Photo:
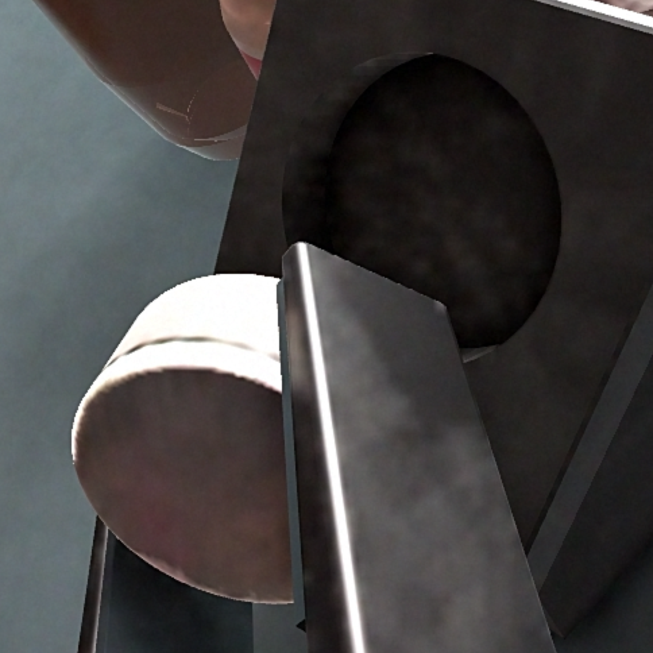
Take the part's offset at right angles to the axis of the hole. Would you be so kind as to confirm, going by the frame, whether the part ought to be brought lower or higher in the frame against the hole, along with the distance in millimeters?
Higher, 17.2 mm
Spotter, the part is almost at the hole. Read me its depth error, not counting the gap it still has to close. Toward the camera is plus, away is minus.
-19.9 mm
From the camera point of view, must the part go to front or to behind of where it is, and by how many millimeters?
To front, 19.9 mm
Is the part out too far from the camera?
Yes
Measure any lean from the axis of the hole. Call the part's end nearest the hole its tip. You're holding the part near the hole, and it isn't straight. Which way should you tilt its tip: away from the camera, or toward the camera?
toward
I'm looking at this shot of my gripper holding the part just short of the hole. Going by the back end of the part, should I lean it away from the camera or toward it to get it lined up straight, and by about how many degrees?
Away from the camera, 13°
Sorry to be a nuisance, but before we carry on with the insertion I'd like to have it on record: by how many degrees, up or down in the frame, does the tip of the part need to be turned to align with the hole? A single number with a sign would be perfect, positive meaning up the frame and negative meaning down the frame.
-27°
